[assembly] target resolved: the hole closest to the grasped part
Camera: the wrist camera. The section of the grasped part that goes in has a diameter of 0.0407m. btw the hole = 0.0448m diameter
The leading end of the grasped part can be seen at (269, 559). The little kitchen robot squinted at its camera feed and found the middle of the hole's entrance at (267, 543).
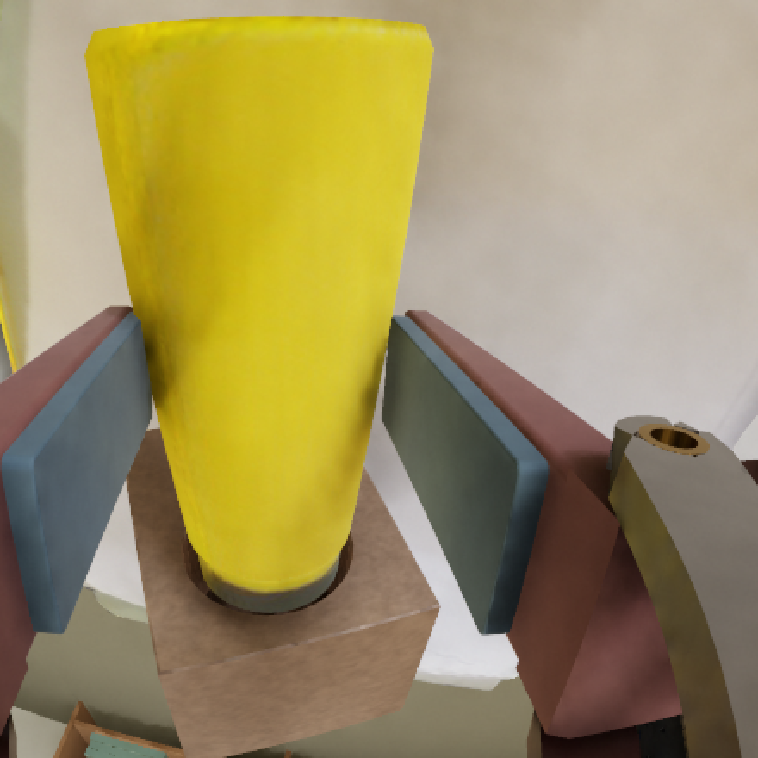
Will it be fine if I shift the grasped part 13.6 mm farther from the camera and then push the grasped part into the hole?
No. Tilt the grasped part's back end 5° closer to the camera, pivoting on its leading end. Then make that move, and push it straight in.

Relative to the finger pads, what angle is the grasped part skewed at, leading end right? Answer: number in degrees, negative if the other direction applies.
2
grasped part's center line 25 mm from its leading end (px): (267, 477)
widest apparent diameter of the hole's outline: 172 px
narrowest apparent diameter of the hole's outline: 132 px
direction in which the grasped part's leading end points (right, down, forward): [0.01, 0.85, 0.52]
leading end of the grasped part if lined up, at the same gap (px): (266, 516)
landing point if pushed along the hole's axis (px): (269, 585)
